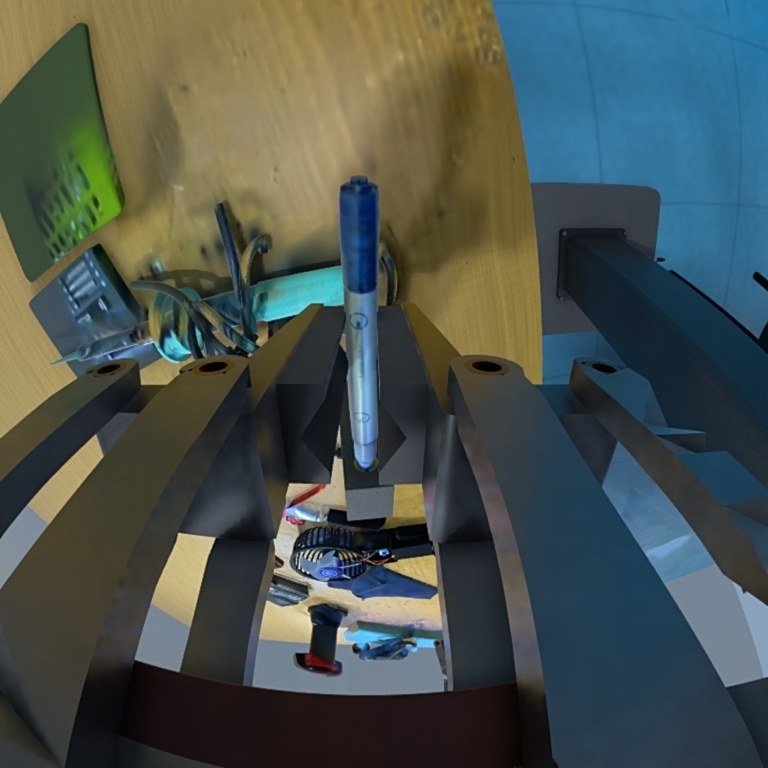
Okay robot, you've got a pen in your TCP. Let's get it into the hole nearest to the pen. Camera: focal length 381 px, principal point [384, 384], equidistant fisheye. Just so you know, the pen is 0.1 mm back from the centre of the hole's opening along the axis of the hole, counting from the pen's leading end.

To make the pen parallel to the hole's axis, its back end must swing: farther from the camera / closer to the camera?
Farther
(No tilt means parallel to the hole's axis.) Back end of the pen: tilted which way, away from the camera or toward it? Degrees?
Toward the camera, 7°
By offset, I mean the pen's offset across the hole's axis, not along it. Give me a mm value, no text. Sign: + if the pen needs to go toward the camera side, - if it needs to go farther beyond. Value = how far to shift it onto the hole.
-7
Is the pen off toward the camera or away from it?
toward
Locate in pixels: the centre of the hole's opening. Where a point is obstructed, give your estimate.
[366, 462]
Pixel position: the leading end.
[366, 473]
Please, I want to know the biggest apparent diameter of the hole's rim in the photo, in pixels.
22 px
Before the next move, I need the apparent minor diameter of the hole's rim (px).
17 px
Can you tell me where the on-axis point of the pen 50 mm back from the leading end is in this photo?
[363, 398]
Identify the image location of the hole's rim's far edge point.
[365, 454]
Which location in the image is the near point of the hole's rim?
[366, 470]
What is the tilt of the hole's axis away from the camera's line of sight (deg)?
40°
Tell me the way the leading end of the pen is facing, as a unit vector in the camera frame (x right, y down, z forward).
[-0.02, 0.70, 0.71]
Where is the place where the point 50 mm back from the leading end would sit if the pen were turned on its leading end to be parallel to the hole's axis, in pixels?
[364, 385]
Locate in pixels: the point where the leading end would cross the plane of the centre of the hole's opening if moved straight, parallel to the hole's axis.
[366, 473]
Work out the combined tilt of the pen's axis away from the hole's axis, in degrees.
8°
